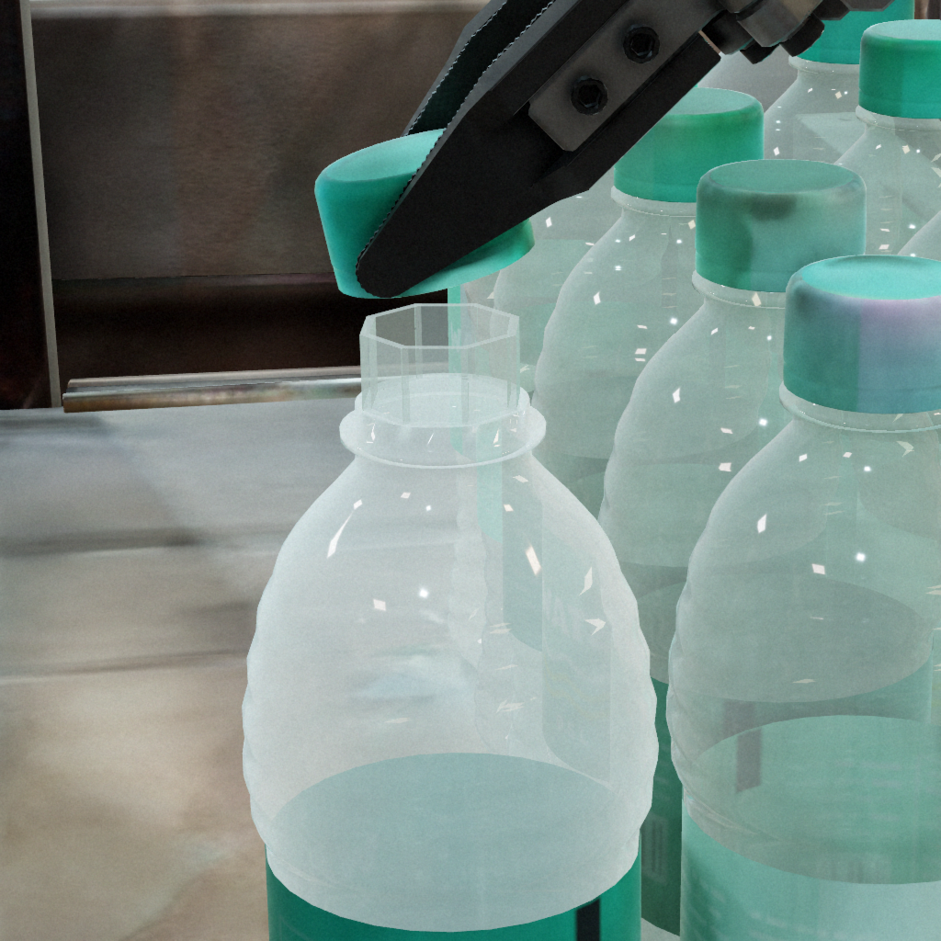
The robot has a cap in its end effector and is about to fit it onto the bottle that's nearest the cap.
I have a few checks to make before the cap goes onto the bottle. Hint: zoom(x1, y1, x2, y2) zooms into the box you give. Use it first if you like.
zoom(280, 120, 580, 420)
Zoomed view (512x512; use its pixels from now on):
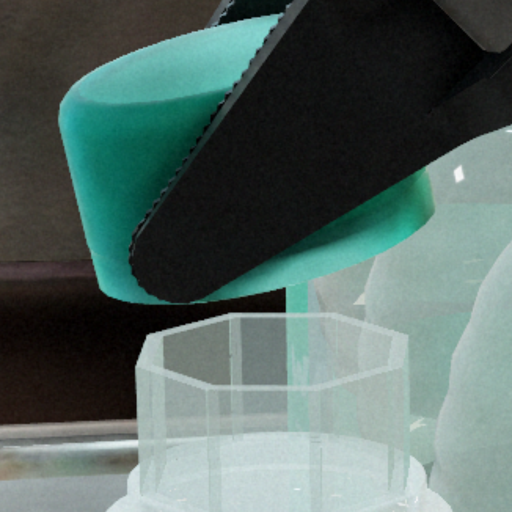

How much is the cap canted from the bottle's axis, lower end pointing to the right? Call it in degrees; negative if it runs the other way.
12

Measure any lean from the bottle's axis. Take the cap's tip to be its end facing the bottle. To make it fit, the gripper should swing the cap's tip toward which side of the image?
Left
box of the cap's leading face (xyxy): [101, 189, 436, 307]
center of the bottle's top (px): (273, 350)
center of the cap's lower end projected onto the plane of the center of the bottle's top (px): (270, 347)
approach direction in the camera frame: [0.02, 0.94, 0.34]
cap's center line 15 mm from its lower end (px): (228, 85)
